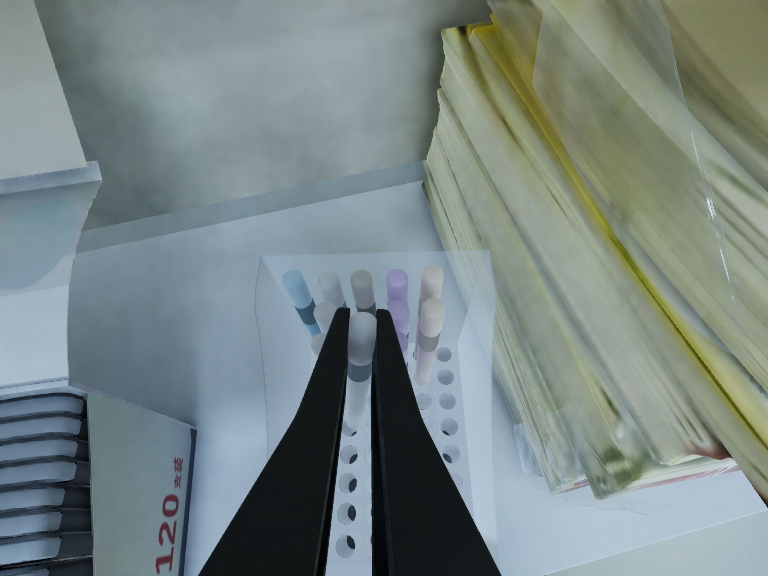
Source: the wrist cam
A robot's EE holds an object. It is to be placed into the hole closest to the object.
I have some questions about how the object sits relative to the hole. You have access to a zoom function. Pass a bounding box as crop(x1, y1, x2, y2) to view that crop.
crop(310, 370, 410, 470)
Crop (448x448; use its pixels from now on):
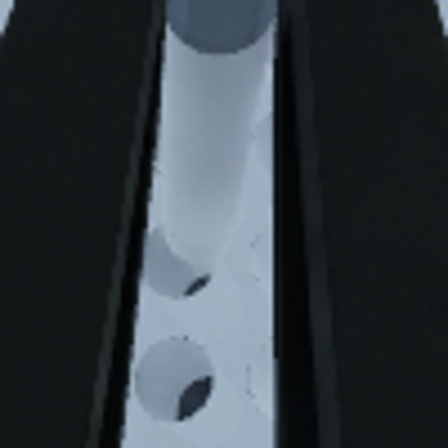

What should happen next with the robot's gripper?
Swing the object's top 7.1° to the left, pivoting on its lower end. Move the object 2.7 mm to the left and 2.9 mm toward the bottom of the picture. Then push it straight in.

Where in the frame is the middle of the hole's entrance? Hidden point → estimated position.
(177, 257)

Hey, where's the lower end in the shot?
(198, 229)

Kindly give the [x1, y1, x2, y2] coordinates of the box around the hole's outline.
[139, 217, 217, 298]

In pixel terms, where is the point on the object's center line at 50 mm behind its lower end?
(207, 139)

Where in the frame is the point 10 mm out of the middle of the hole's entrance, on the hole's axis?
(167, 243)

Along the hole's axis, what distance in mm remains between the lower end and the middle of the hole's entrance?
Unclear from nearly end-on: roughly 0 to 22 mm. A side view would help.

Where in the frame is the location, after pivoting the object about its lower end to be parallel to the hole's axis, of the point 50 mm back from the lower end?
(144, 135)

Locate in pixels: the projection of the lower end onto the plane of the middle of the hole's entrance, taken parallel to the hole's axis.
(200, 232)
